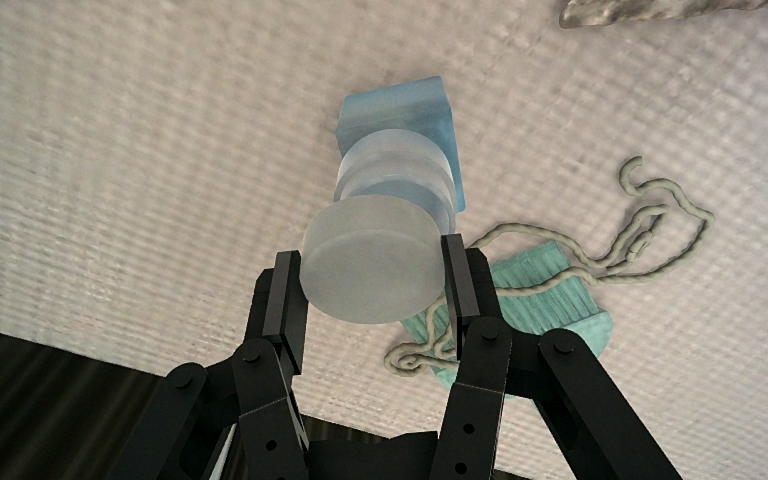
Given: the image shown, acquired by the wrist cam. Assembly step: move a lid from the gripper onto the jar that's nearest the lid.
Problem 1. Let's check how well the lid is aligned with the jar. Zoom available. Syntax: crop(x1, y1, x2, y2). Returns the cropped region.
crop(250, 100, 550, 400)
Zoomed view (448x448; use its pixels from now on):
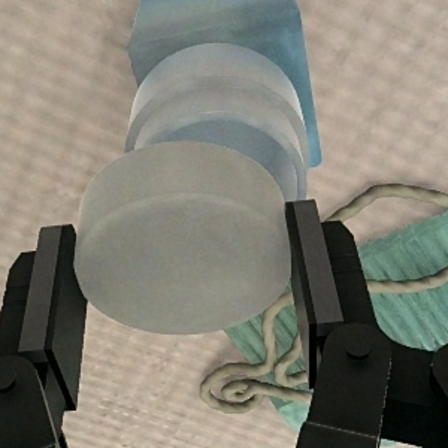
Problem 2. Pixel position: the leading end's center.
(182, 216)
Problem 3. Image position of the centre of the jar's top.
(217, 193)
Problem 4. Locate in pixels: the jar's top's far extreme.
(215, 265)
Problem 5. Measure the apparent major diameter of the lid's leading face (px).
205 px
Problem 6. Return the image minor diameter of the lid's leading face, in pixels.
141 px
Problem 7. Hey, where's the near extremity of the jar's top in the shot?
(219, 110)
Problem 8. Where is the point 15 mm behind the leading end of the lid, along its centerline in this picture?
(183, 263)
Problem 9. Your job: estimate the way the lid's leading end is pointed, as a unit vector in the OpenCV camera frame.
[-0.03, -0.72, 0.70]
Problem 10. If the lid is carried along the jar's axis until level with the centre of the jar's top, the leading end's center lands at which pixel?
(183, 201)
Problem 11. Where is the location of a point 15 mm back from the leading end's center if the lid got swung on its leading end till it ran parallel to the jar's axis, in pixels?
(180, 252)
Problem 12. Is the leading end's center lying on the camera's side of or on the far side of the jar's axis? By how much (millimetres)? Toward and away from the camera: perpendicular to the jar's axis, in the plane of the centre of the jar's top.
Far side, 3 mm
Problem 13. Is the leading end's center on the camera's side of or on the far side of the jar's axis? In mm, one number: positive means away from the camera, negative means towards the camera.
3
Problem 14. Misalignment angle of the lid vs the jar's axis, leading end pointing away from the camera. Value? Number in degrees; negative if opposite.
-13
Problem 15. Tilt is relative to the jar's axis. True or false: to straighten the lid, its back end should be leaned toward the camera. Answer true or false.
true
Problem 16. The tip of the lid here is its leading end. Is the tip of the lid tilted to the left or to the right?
The tip is tilted to the left.
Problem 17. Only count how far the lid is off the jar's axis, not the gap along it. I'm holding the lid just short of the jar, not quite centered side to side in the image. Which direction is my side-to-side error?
Leftward.
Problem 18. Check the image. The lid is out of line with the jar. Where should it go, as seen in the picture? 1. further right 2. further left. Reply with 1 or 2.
1
